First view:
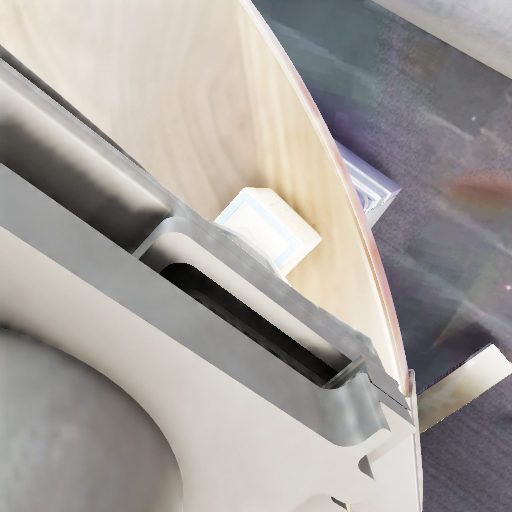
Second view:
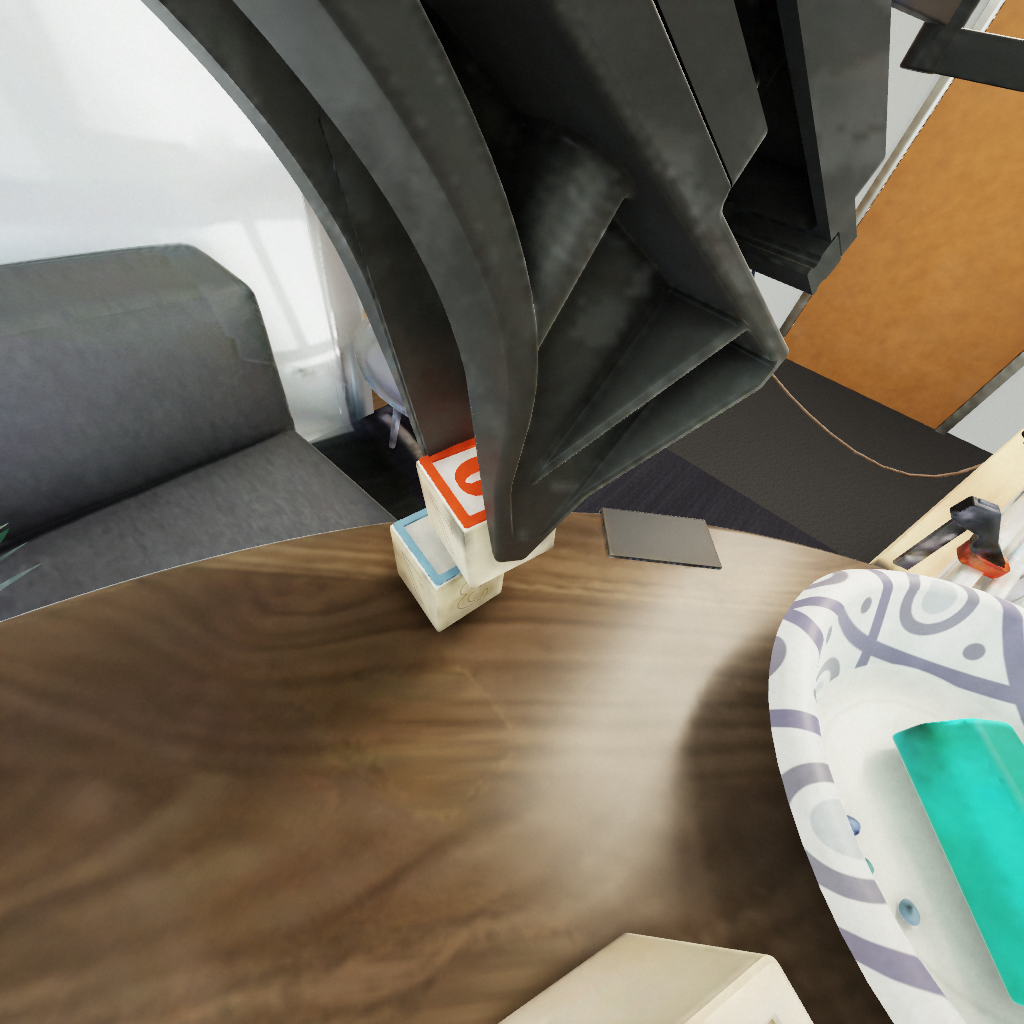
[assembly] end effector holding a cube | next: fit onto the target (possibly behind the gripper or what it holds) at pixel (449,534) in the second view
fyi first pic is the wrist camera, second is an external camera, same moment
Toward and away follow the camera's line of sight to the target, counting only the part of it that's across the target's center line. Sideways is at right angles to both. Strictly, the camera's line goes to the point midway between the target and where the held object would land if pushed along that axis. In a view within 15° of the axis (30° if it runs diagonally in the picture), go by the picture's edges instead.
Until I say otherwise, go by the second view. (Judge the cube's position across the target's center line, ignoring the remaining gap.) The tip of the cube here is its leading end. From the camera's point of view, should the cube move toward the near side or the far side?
Toward the far side.
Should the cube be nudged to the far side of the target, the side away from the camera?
Yes
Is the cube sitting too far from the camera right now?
No
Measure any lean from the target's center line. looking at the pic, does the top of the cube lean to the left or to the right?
left
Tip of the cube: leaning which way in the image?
Right
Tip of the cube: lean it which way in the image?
Left
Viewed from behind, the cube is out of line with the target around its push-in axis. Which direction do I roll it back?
Counterclockwise
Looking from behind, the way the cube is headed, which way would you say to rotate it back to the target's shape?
Counterclockwise.
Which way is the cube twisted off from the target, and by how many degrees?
Clockwise, 6°
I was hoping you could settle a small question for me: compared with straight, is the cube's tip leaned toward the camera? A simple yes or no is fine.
No
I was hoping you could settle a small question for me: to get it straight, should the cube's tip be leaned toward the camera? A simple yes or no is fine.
Yes
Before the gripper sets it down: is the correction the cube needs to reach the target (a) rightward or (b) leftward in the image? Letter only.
b
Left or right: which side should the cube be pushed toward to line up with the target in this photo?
left
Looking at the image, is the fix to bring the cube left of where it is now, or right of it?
The fix is to bring it left.
